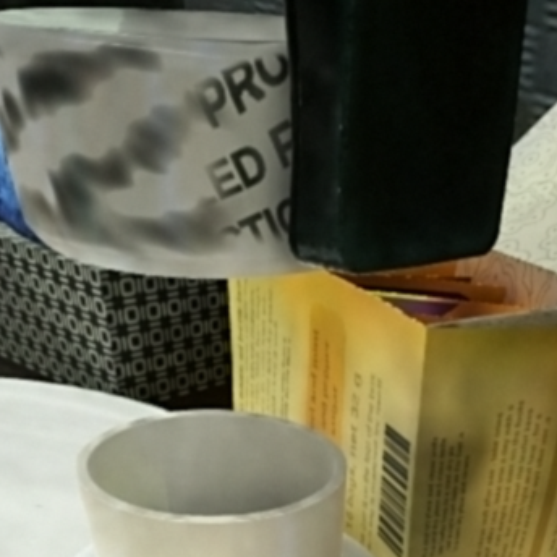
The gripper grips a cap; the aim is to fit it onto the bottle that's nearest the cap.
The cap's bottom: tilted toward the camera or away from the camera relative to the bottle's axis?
Away

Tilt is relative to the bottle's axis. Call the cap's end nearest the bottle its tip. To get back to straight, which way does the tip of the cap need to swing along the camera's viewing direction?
Toward the camera

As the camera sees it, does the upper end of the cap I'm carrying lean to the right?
No

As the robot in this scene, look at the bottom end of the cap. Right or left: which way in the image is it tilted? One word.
right

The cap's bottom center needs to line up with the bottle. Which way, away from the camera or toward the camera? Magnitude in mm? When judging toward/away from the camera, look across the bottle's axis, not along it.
Toward, 4.5 mm

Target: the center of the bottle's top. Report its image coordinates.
[216, 458]

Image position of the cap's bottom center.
[227, 227]

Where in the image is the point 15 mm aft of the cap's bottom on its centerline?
[204, 48]

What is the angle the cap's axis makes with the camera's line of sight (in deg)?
77°

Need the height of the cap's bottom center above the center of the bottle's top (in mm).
24.1 mm

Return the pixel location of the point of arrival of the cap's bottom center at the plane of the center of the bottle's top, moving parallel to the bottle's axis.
[241, 442]

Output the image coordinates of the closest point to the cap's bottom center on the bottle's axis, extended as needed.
[197, 233]
